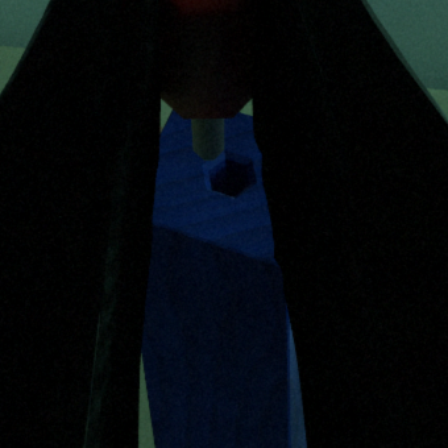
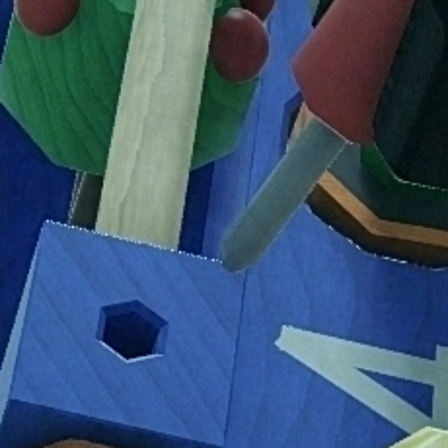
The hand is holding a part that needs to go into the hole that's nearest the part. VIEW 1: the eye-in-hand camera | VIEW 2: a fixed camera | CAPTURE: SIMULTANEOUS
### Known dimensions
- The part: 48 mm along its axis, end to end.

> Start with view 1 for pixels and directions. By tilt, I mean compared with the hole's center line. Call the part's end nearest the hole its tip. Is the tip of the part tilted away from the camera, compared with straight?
Yes

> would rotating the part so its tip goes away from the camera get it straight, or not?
no

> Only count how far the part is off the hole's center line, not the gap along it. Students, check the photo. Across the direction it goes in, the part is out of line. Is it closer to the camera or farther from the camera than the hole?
Closer

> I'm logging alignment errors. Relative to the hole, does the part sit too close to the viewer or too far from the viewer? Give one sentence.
It sits too close to the viewer.

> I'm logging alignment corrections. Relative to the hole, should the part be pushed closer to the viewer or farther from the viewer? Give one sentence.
It should be pushed farther from the viewer.

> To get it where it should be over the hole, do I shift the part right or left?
right

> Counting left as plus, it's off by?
2.7 mm

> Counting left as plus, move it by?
-2.7 mm
